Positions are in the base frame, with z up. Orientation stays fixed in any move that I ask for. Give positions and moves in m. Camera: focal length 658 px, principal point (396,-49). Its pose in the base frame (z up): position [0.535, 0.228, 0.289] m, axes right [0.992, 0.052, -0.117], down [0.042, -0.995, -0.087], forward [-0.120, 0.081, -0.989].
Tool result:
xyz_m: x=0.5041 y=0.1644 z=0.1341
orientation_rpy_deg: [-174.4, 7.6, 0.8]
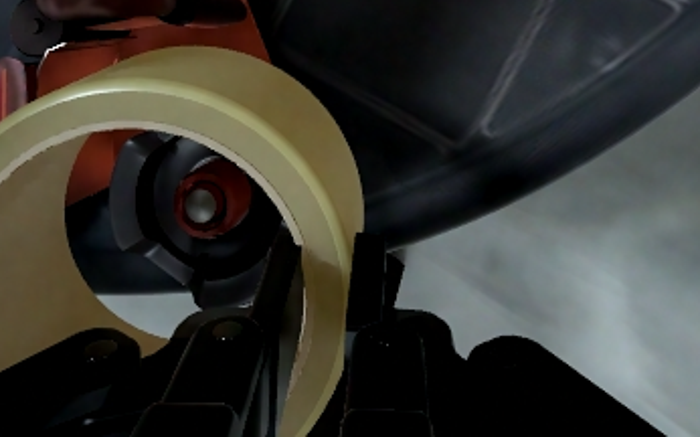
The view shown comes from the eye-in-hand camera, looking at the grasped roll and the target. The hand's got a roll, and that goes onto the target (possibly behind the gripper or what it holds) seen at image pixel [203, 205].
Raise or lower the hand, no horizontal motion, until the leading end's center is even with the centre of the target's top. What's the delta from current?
x=0.0000 y=0.0000 z=-0.0317

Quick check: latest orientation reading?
[-174.4, 7.6, 0.8]
